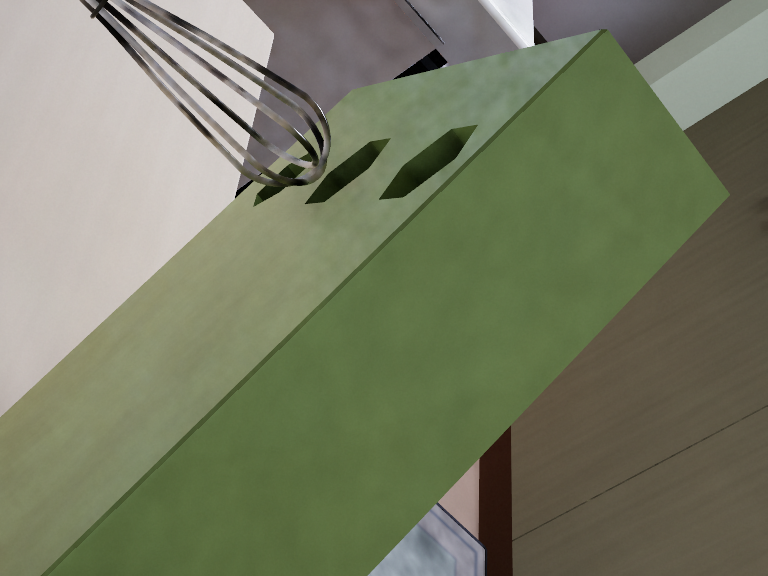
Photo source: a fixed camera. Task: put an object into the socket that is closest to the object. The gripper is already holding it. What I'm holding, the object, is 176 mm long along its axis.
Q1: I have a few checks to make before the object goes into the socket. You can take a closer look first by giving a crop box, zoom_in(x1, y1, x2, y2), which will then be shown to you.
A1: zoom_in(110, 0, 540, 430)
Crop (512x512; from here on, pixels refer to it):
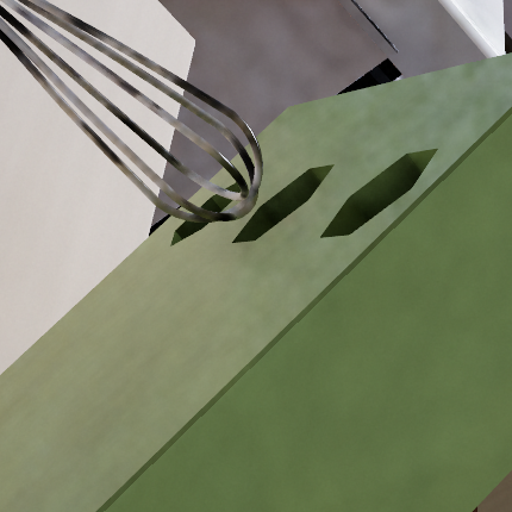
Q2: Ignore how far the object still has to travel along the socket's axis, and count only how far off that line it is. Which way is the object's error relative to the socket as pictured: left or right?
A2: Left
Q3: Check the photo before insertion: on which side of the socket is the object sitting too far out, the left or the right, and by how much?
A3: The left, 3.5 mm
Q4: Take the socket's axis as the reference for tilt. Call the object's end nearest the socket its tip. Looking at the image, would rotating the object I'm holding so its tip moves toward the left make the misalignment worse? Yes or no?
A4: No
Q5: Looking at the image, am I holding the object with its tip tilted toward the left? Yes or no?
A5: No
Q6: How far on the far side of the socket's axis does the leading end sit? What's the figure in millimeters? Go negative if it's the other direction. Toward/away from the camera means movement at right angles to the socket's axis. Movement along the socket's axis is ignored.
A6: -0.4
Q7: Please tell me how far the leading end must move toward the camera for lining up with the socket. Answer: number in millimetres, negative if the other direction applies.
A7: -0.4
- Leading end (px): (254, 206)
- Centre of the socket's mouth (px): (282, 203)
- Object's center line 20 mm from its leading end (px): (149, 121)
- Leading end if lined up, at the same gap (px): (272, 190)
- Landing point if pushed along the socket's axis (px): (265, 219)
